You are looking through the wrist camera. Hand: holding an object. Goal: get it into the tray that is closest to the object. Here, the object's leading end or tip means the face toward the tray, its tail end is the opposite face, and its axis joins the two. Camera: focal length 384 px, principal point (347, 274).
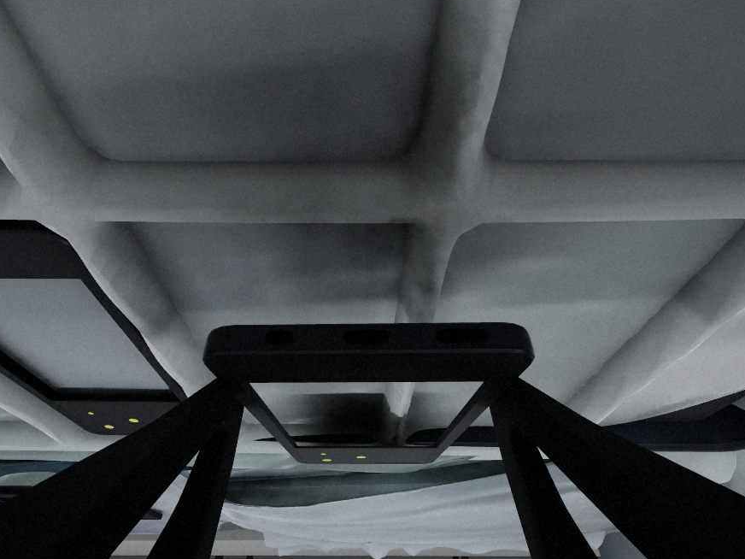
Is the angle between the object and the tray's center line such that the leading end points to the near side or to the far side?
Near side

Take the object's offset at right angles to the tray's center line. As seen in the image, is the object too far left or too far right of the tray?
Too far right

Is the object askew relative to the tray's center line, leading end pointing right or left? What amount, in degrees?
Left, 1°

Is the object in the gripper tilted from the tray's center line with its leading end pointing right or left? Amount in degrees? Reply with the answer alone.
Left, 1°

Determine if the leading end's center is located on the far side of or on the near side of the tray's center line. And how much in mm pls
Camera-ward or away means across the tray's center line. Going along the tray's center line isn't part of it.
Far side, 1.0 mm

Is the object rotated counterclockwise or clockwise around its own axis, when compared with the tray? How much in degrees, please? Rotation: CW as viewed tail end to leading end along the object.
Counterclockwise, 1°

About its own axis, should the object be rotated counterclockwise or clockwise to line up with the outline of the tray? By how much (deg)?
Clockwise, 1°
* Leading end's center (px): (365, 414)
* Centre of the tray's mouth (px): (292, 381)
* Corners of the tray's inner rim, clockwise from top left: (61, 222), (439, 221), (390, 448), (232, 447)
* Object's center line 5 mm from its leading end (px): (365, 428)
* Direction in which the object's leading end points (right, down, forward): [0.01, -0.83, 0.56]
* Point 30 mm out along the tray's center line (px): (284, 459)
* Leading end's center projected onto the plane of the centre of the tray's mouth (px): (364, 385)
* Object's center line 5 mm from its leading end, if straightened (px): (365, 427)
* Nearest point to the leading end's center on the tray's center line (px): (289, 411)
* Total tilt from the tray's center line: 7°
